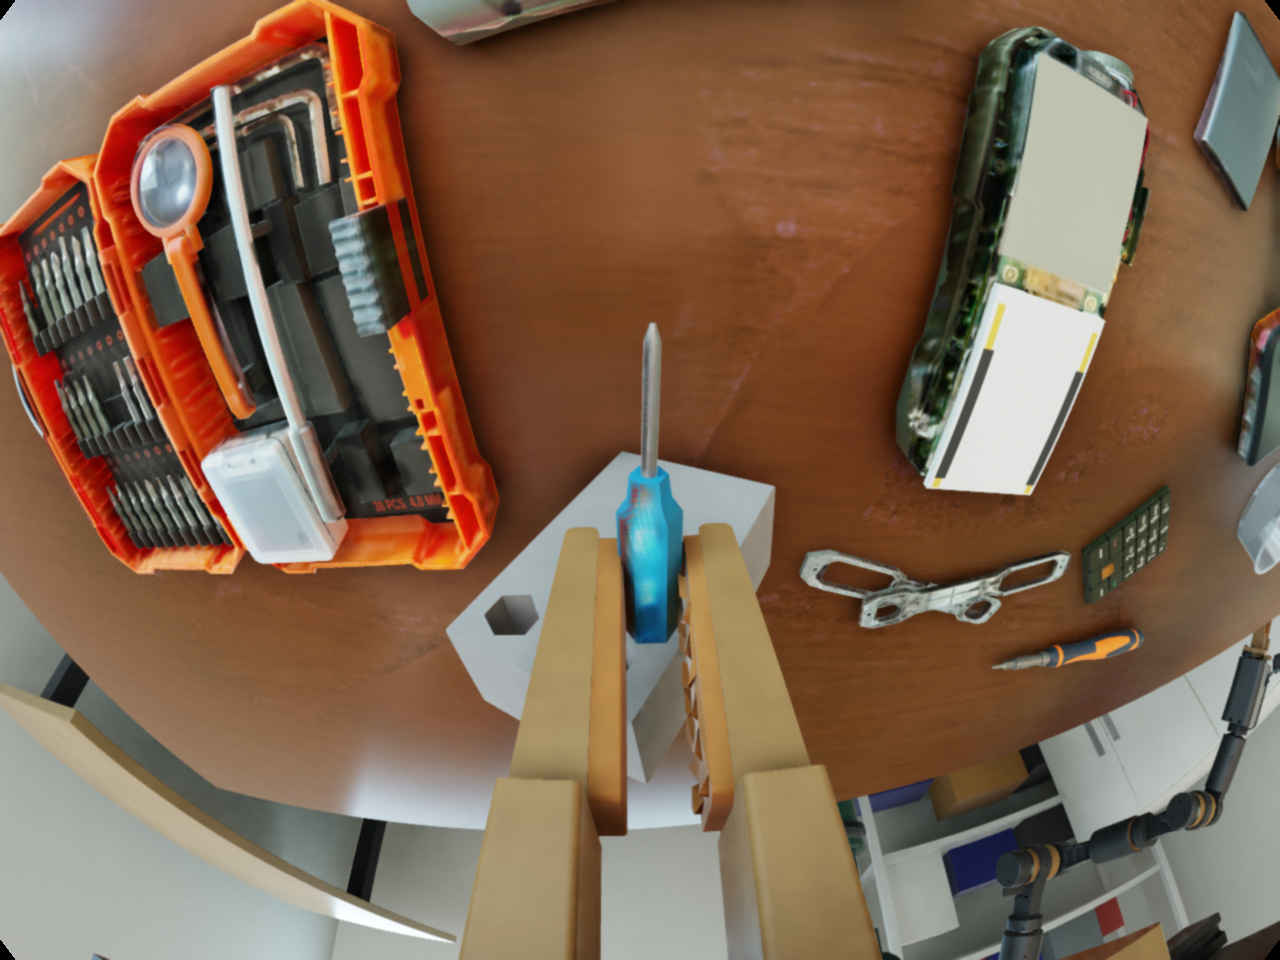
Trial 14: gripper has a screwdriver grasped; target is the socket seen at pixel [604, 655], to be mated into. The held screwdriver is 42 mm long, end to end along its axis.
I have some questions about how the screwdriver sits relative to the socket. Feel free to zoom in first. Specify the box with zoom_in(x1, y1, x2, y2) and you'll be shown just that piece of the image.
zoom_in(450, 470, 860, 880)
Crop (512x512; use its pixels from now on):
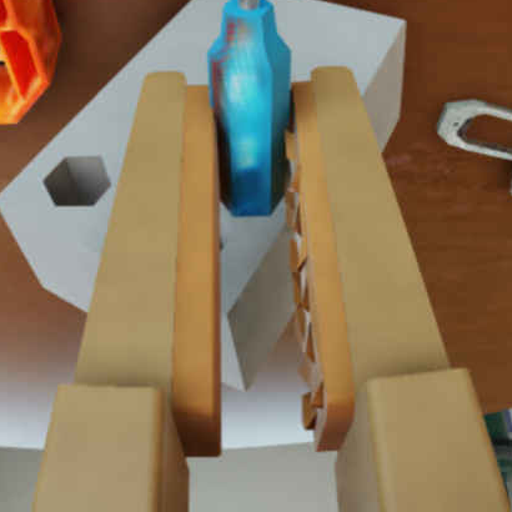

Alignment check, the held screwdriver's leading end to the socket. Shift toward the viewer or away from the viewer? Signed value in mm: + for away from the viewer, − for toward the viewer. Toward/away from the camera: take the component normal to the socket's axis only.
11

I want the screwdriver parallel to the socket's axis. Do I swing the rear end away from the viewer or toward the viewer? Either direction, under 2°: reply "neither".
toward

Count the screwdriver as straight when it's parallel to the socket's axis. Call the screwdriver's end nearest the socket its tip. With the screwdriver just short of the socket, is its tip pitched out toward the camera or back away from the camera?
Out toward the camera

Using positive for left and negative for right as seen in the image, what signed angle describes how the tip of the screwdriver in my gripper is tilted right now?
5.0°
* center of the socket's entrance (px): (192, 231)
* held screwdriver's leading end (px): (251, 198)
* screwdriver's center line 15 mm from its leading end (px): (249, 92)
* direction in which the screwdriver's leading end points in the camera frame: [0.02, 0.85, 0.52]
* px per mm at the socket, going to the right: 7.1

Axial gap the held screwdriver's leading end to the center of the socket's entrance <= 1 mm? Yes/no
no
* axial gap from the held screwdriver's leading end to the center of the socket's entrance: 18 mm
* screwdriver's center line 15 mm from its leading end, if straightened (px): (237, 100)
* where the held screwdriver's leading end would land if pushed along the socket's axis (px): (262, 284)
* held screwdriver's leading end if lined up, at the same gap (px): (170, 142)
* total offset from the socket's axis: 14 mm
